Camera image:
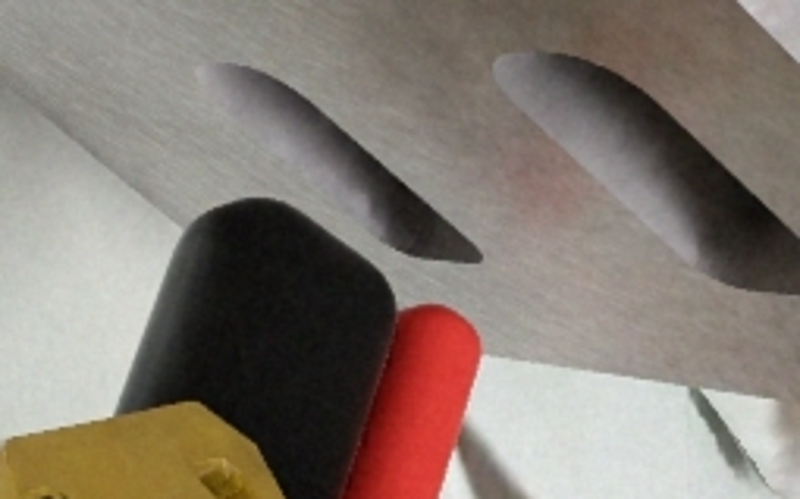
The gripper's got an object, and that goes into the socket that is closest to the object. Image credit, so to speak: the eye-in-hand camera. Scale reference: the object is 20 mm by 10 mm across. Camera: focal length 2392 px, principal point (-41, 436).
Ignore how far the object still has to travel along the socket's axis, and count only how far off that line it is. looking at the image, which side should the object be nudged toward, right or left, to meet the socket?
left
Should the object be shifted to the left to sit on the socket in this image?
Yes
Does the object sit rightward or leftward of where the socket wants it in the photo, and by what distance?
Rightward, 4 mm
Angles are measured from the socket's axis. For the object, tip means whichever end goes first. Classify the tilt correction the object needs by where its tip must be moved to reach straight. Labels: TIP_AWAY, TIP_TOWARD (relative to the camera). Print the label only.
TIP_TOWARD
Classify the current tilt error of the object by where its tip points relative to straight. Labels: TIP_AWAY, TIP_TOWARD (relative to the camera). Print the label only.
TIP_AWAY
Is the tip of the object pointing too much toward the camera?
No
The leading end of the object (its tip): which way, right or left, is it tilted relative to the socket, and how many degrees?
Left, 12°
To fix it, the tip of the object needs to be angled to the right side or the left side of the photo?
It needs to be angled to the right side.
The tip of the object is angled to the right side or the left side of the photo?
It is angled to the left side.
